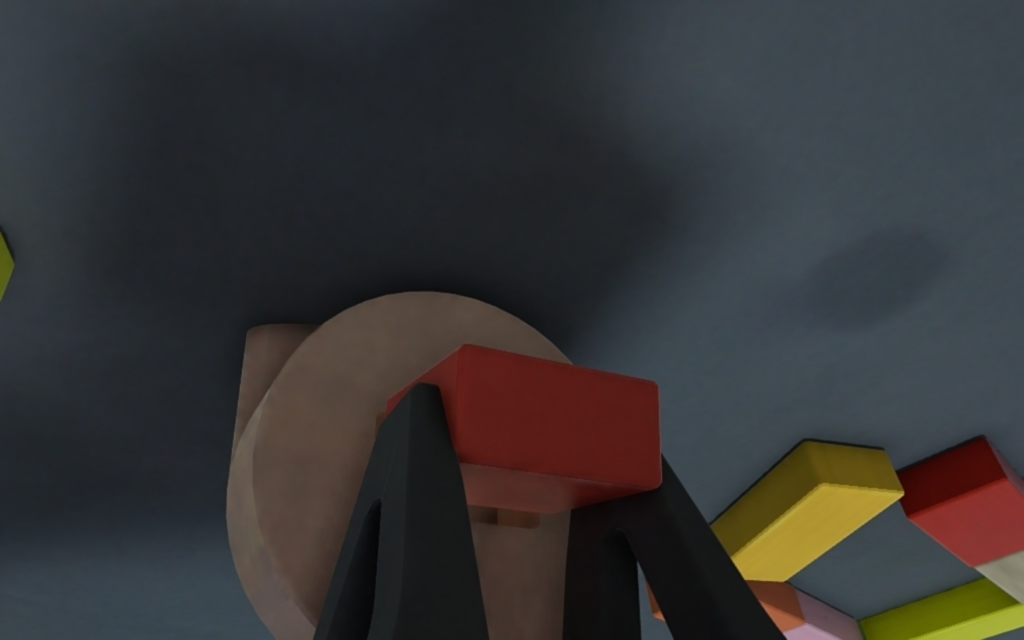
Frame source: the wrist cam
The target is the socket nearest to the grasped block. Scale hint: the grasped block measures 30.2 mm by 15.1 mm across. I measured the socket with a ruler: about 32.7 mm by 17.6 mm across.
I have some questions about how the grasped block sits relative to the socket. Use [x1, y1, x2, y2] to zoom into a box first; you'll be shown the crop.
[200, 250, 590, 640]
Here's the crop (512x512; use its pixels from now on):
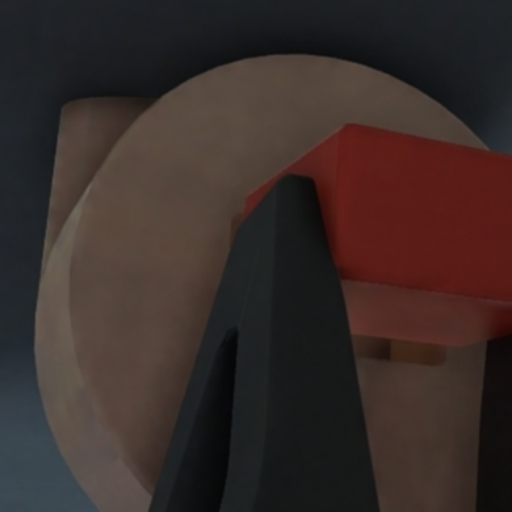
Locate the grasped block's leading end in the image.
[356, 272]
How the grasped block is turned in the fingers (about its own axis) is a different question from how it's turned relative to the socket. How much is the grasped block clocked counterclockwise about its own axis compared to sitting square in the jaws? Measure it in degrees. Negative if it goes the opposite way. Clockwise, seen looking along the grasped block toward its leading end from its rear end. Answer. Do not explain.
0
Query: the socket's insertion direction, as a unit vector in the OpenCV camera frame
[-0.45, 0.41, 0.79]
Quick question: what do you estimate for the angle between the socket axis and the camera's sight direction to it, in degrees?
28 degrees
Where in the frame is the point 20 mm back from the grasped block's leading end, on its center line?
[434, 239]
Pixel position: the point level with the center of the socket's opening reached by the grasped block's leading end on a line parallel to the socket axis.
[301, 309]
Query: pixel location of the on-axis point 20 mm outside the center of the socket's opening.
[406, 247]
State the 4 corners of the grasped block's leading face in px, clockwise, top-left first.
[242, 192], [466, 229], [464, 348], [230, 321]
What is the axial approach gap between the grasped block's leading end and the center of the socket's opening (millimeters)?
17.8 mm
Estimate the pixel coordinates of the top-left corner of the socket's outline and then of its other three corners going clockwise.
[232, 210], [445, 247], [446, 367], [221, 339]
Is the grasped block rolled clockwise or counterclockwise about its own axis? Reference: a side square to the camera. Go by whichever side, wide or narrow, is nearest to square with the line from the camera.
Clockwise
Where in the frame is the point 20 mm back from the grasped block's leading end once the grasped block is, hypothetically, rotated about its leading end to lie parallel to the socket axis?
[434, 220]
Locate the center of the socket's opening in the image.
[341, 290]
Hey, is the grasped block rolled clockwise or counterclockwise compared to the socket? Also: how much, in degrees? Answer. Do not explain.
Counterclockwise, 1 degree
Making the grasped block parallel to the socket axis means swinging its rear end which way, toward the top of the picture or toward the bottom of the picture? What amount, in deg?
Up, 6 degrees
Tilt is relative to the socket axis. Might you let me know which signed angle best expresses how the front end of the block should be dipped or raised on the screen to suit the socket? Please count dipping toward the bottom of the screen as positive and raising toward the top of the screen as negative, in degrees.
+6°
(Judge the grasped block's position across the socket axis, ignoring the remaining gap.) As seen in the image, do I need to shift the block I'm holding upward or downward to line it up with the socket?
upward
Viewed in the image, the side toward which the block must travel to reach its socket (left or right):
Right
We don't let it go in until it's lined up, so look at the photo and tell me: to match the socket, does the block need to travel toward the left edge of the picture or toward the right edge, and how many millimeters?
Toward the right edge, 5.7 mm
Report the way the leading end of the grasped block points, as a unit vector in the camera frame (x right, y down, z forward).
[-0.45, 0.31, 0.84]
